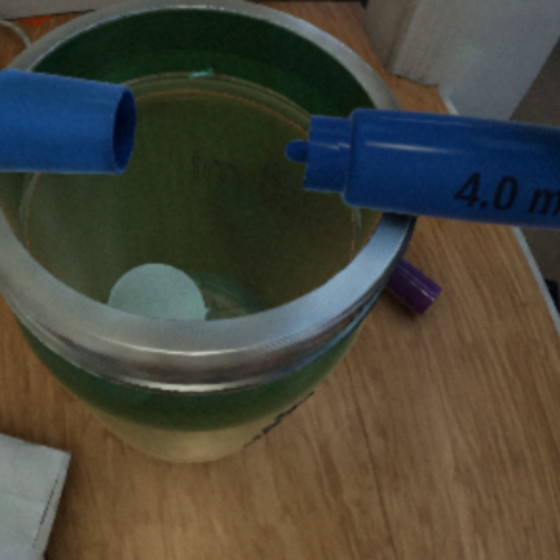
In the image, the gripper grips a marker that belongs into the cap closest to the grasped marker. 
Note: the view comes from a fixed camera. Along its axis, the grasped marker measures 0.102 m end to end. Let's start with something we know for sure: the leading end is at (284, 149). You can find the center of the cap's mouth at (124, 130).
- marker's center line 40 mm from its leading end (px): (514, 173)
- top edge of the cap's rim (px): (128, 90)
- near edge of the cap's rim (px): (113, 129)
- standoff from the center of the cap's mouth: 26 mm
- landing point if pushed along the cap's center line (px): (129, 135)
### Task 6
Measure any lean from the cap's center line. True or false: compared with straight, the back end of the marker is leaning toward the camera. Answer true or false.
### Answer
true
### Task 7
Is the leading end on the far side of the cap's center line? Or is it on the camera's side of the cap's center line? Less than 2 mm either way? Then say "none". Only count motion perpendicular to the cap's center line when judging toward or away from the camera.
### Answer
far side
